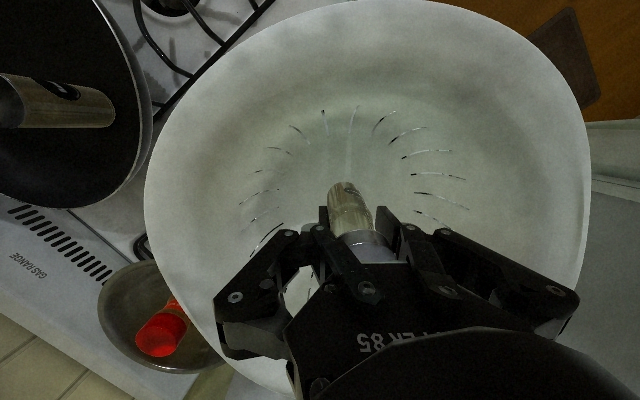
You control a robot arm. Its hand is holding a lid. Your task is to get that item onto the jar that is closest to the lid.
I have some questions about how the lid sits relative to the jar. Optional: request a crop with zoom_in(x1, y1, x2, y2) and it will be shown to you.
zoom_in(290, 170, 420, 300)
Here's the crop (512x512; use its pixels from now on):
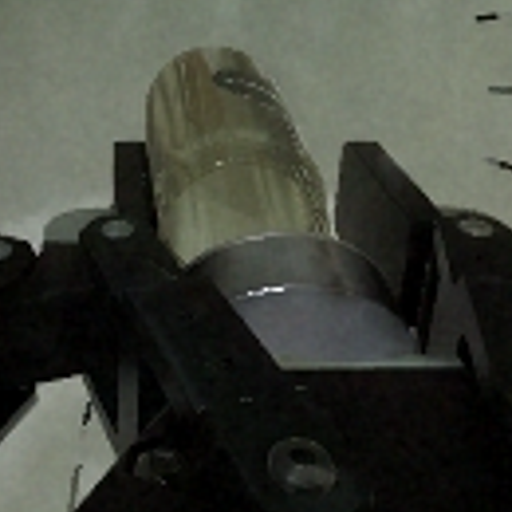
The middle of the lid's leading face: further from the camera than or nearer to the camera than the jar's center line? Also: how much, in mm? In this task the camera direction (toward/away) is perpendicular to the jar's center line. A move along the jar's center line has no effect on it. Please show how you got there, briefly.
Leading end at (270, 325), jar at (242, 239)
Gap along the axis ≈ 33.5 mm
Pushed straight on, it lands at (247, 237)
Its miss has a component of 0.8 px nearer to the camera
Scale that way ≈ 4.03 px/mm
Offset = 0.8 / 4.03 = 0.2 mm
Answer: Nearer, 0.2 mm
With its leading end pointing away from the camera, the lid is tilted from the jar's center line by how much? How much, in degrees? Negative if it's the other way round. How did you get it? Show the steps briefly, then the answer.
Leading end at (270, 325)
10 mm back along its center line: (282, 369)
If it were straight, that would be at (278, 360)
The difference has a component of 10.4 px further from the camera
At about 4.93 px/mm, that's 10.4 / 4.93 = 2.1 mm
Its rear end leans asin(2.1 / 10) = 12° that way, so its leading end points nearer to the camera
Answer: -12
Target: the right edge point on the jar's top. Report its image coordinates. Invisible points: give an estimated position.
(330, 220)
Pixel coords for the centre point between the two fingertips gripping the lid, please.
(239, 181)
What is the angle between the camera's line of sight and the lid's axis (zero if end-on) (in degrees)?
47 degrees
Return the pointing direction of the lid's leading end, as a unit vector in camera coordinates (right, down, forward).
[-0.04, -0.52, 0.86]
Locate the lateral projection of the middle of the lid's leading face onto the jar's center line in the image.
(263, 328)
